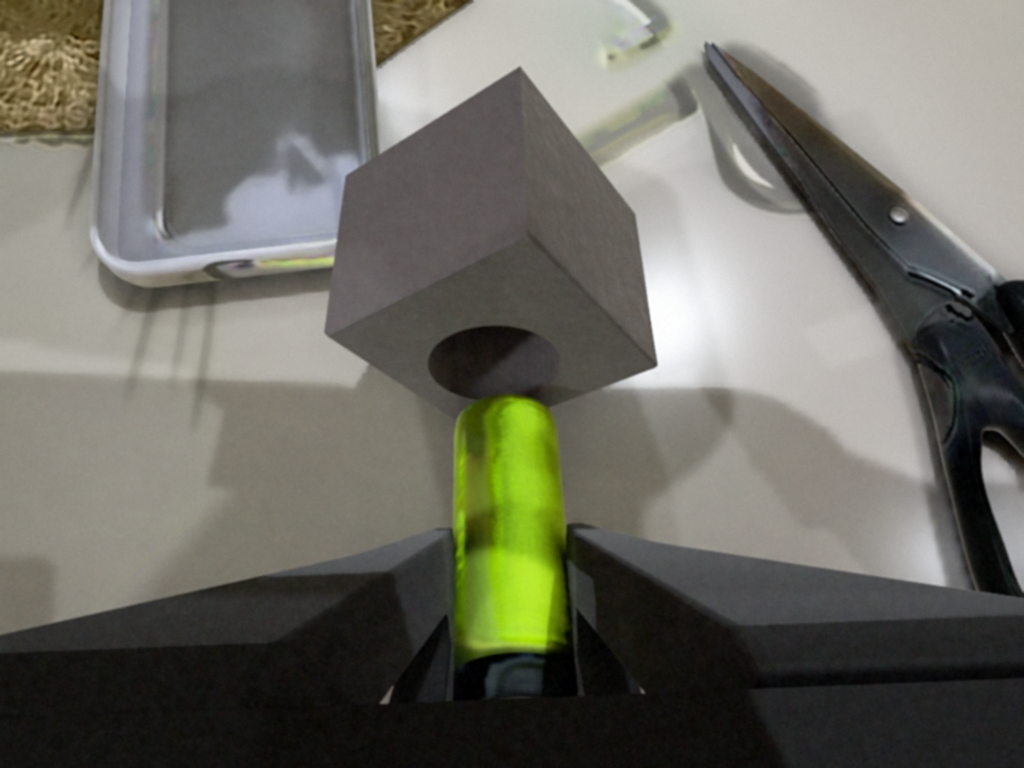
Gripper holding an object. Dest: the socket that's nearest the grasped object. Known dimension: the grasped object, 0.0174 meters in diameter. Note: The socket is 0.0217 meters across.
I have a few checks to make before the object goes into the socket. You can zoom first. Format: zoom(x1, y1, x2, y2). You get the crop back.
zoom(270, 200, 810, 740)
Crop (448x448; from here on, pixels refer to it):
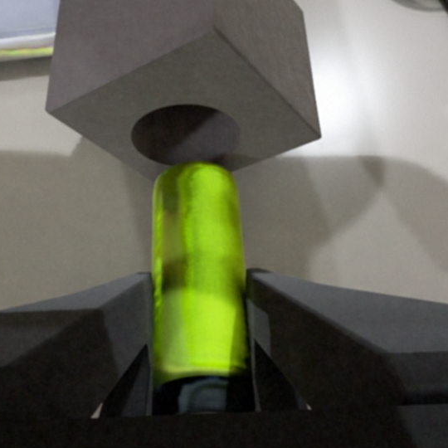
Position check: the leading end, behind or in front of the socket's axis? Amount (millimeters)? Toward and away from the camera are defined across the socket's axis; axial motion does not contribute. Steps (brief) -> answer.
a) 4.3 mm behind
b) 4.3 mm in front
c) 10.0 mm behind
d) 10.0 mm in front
Leading end at (195, 183), socket at (186, 137)
Gap along the axis ≈ 4.7 mm
Pushed straight in, it lands at (195, 164)
Its miss has a component of 27.0 px away from the viewer
Scale that way ≈ 2.69 px/mm
Offset = 27.0 / 2.69 = 10.0 mm
Answer: c
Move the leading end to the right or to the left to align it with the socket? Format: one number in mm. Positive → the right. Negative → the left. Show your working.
Leading end at (195, 183), socket at (186, 137)
Gap along the axis ≈ 4.7 mm
Pushed straight in, it lands at (195, 164)
Its miss has a component of 8.5 px to the right
Scale that way ≈ 4.91 px/mm
Offset = 8.5 / 4.91 = 1.7 mm
Answer: -1.7
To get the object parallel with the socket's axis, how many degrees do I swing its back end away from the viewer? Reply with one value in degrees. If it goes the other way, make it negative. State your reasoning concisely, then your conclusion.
If it were straight, the object would be seen about 60° from end-on
It's seen about 53° from end-on
Its back end leans 60 - 53 = 7° toward the viewer, so its leading end points away from the viewer
Answer: 7
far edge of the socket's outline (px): (186, 166)
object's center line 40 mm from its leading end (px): (201, 376)
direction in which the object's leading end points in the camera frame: [-0.03, -0.77, 0.63]
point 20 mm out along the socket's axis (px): (187, 229)
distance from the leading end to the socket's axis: 10.2 mm
